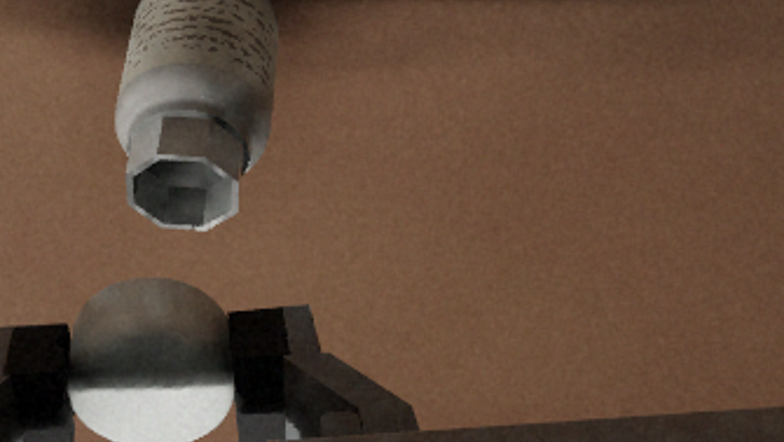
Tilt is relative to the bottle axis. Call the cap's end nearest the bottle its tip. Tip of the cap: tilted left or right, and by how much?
Left by 5°

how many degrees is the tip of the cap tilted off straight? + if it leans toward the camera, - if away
-16°

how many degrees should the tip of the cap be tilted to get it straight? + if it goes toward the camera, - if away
+16°

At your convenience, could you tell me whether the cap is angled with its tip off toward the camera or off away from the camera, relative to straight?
Away

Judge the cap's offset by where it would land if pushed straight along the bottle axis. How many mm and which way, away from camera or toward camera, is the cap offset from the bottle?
3.1 mm away from the camera.

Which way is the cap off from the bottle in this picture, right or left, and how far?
Left, 1.6 mm

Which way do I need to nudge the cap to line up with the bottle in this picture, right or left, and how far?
Right, 1.6 mm
